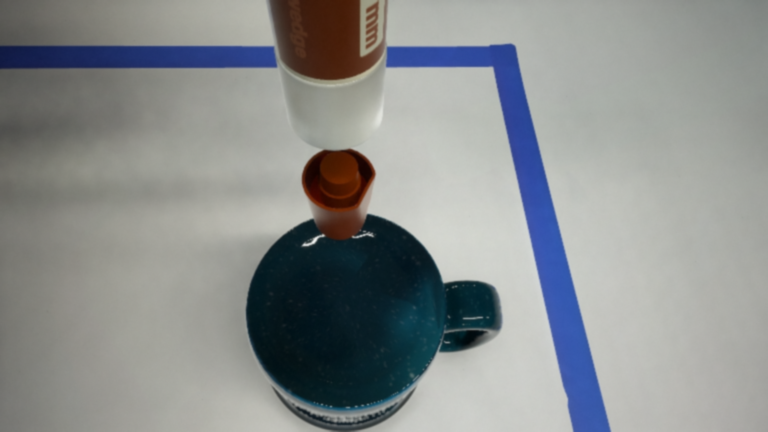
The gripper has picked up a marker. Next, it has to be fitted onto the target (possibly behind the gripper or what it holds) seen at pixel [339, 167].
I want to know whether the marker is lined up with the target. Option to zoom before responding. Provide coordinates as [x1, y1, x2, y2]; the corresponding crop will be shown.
[230, 10, 600, 380]
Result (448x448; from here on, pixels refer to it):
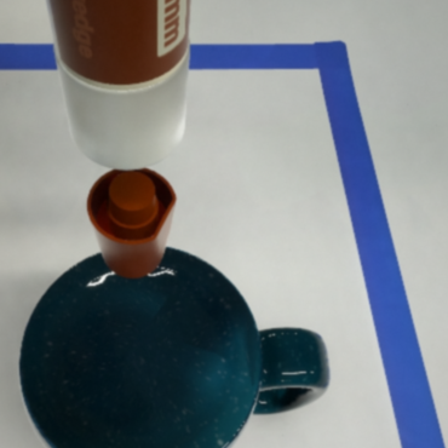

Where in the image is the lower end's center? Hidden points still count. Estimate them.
(127, 124)

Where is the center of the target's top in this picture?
(132, 190)

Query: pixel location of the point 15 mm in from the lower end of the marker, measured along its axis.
(122, 49)

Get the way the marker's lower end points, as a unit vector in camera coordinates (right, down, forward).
[-0.05, 0.48, 0.88]

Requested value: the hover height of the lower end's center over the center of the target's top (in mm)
26.1 mm

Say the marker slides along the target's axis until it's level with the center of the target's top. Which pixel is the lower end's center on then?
(129, 207)

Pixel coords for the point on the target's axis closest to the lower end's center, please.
(131, 104)

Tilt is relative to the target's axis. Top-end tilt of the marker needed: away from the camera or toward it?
The top end needs tilting 2.8° toward the camera.

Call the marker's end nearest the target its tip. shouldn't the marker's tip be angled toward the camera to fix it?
no

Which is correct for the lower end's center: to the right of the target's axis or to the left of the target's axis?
Left

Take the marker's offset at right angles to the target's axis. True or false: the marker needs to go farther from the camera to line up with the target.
True
